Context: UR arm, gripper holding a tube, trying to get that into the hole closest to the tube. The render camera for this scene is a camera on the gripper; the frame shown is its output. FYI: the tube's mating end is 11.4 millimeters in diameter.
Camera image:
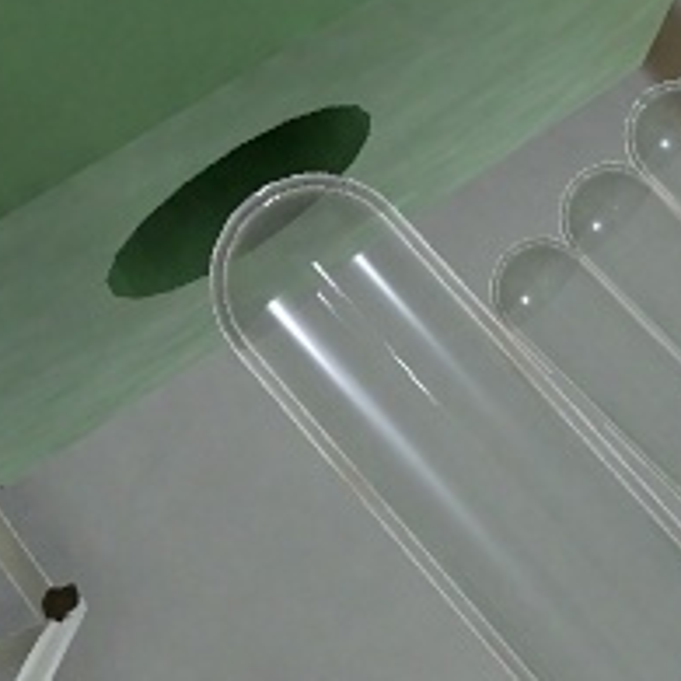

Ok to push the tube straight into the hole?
No. Swing the tube's rear end 6.6 deg left and 6.6 deg toward the camera, pivoting on its leading end. Shift the tube 3 mm away from the camera. Then push it straight in.
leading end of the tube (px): (247, 201)
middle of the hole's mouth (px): (244, 204)
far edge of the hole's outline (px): (269, 239)
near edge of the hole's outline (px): (214, 160)
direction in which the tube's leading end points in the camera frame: [-0.68, -0.72, 0.18]

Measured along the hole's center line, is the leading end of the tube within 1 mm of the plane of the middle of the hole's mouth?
yes
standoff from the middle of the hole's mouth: 1 mm
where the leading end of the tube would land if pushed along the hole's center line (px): (240, 190)
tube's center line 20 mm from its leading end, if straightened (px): (463, 513)
